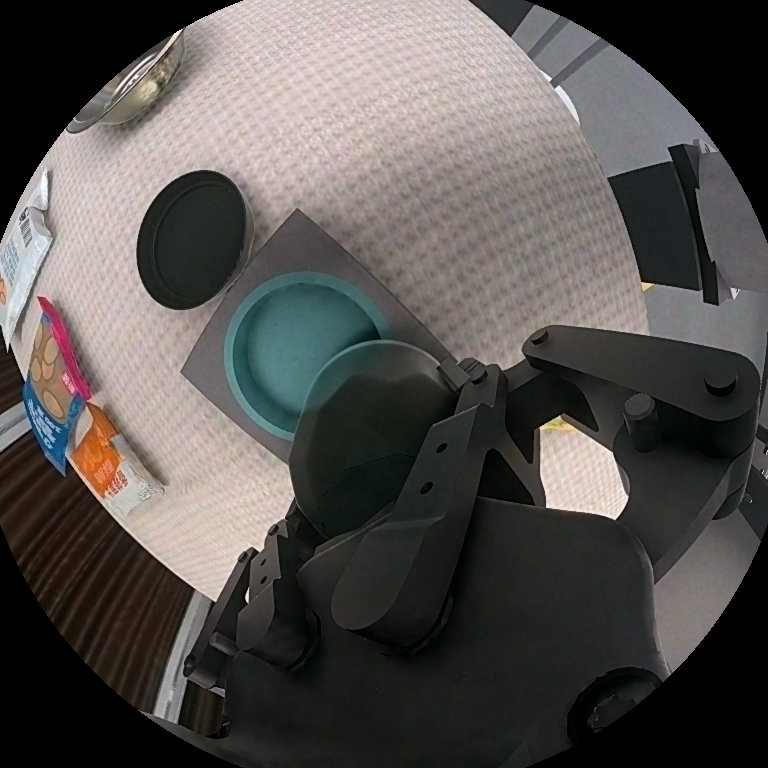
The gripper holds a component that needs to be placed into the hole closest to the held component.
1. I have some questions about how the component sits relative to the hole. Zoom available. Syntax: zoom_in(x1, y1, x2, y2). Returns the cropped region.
zoom_in(170, 160, 640, 630)
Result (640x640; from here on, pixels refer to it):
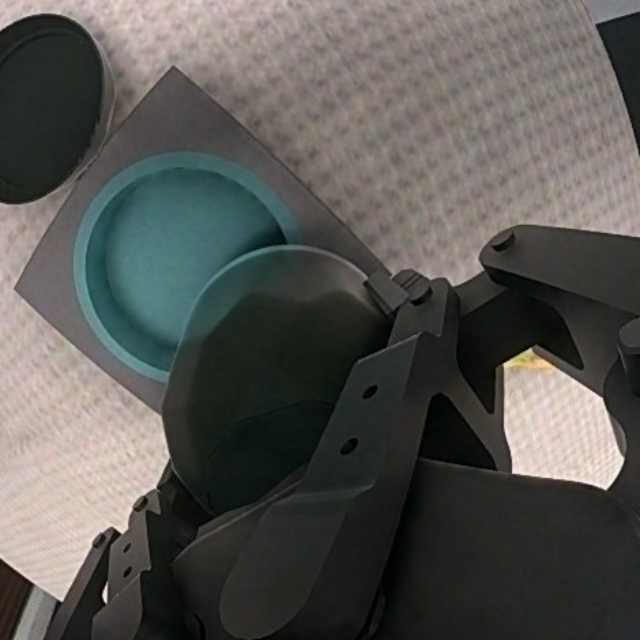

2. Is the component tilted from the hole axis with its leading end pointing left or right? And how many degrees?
1° left

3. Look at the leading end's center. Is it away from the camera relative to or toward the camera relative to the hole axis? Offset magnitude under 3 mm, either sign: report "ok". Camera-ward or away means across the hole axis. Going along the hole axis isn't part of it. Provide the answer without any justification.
Away

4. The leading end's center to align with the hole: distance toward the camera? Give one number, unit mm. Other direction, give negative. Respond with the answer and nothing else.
+15

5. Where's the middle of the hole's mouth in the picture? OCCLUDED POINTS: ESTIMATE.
(183, 279)

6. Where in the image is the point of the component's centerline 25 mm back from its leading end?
(294, 386)

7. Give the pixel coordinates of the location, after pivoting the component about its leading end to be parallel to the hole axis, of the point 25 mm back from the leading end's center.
(293, 385)

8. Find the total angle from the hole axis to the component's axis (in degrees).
1
